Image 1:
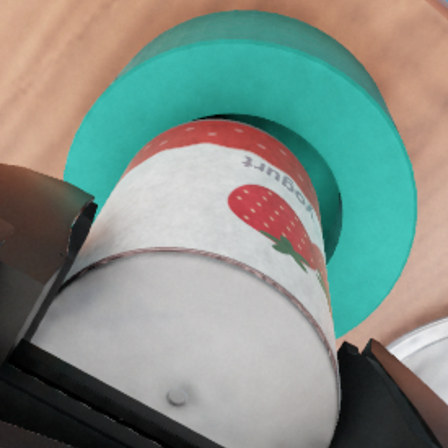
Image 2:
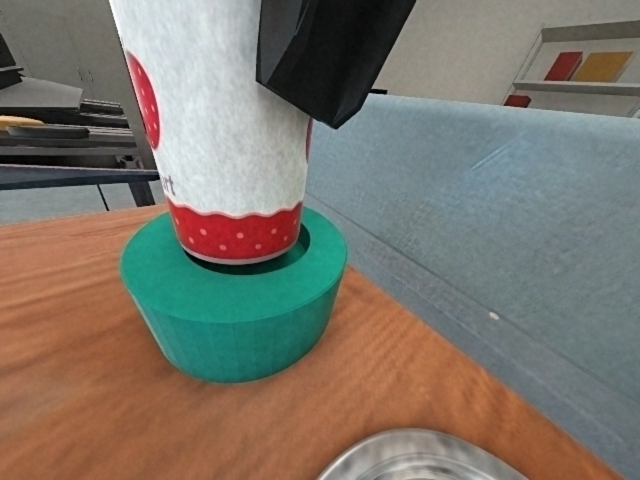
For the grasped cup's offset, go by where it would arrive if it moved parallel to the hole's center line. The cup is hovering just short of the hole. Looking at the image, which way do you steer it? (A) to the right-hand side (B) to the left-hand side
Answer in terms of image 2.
A
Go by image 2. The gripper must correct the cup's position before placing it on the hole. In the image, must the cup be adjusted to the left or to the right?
To the right
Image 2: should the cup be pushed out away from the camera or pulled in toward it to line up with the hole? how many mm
pulled in toward the camera, 2.2 mm
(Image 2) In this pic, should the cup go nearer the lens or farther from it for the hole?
Nearer
